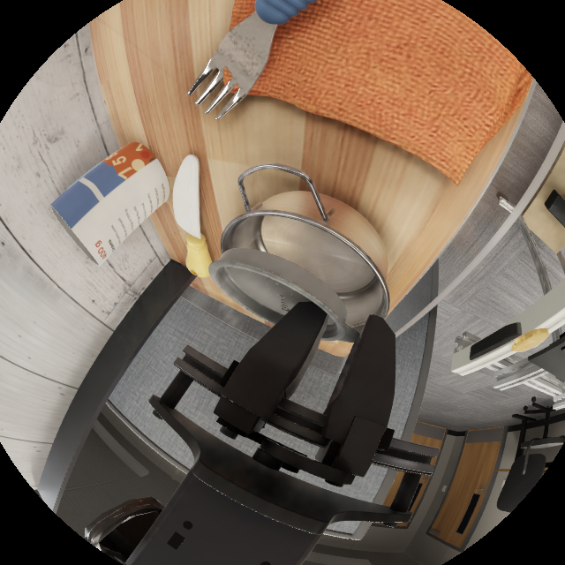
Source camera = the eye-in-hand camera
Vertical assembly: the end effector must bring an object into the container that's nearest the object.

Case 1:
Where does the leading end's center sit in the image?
(281,292)
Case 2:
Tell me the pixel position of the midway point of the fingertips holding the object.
(344,324)
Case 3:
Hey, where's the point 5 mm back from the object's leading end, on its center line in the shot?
(276,301)
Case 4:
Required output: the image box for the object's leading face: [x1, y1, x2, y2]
[221, 246, 347, 324]
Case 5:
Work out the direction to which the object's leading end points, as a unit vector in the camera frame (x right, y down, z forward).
[0.43, -0.82, 0.38]
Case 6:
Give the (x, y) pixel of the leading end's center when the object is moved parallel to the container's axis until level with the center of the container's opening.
(294,269)
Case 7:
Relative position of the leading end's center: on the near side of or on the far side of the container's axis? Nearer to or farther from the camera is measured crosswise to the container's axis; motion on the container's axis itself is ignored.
Near side
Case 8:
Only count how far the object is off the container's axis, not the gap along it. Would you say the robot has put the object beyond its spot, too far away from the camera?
No
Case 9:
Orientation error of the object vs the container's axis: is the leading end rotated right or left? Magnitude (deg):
2° left
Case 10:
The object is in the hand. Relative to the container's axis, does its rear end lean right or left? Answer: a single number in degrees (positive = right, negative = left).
2
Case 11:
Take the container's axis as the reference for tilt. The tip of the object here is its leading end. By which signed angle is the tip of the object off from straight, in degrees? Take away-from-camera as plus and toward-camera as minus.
-7°
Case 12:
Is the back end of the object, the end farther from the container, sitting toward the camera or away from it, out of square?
Away from it
